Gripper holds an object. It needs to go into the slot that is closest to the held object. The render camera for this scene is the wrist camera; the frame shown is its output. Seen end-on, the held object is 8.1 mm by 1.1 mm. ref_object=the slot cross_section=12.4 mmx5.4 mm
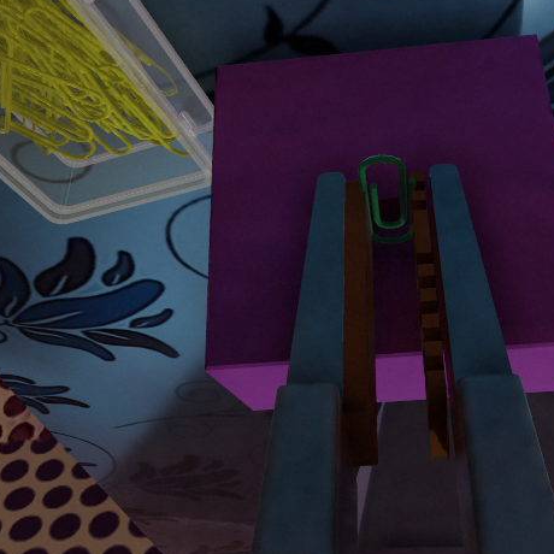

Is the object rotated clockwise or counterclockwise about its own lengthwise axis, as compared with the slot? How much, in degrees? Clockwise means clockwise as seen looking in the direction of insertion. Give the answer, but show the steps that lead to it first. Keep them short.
Across its leading end, its midline runs from (374, 242) to (409, 241)
Matched to the slot, that would run from (374, 243) to (409, 240)
So it's rolled about 2° clockwise
So: clockwise, 2°
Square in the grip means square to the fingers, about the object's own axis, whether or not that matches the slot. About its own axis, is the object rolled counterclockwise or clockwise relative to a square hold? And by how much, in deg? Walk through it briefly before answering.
Across its leading end, its midline runs from (374, 242) to (409, 241)
Square in the fingers, that would run from (374, 243) to (409, 240)
So it's rolled about 1° clockwise
So: clockwise, 1°
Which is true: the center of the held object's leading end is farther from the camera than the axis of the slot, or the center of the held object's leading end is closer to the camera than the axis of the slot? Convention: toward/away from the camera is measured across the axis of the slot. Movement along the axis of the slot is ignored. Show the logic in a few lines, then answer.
Leading end at (392, 242), slot at (375, 213)
Gap along the axis ≈ 1.4 mm
Pushed straight in, it lands at (392, 245)
Its miss has a component of 33.3 px closer to the camera
Scale that way ≈ 5.27 px/mm
Offset = 33.3 / 5.27 = 6.3 mm
So: closer
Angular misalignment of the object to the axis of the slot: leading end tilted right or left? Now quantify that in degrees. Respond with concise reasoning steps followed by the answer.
Leading end at (392, 242)
20 mm back along its center line: (388, 188)
If it were straight, that would be at (386, 189)
The difference has a component of 1.3 px right
At about 6.87 px/mm, that's 1.3 / 6.87 = 0.2 mm
Its back end leans asin(0.2 / 20) = 1° that way, so its leading end points left
So: left, 1°
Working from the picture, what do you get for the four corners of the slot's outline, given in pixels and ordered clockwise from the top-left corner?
(339, 202), (409, 196), (412, 224), (341, 230)
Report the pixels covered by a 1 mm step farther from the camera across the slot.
5.2
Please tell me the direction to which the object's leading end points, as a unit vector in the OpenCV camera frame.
[0.09, 0.44, 0.89]
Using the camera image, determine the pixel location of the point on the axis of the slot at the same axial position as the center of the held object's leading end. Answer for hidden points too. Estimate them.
(375, 210)
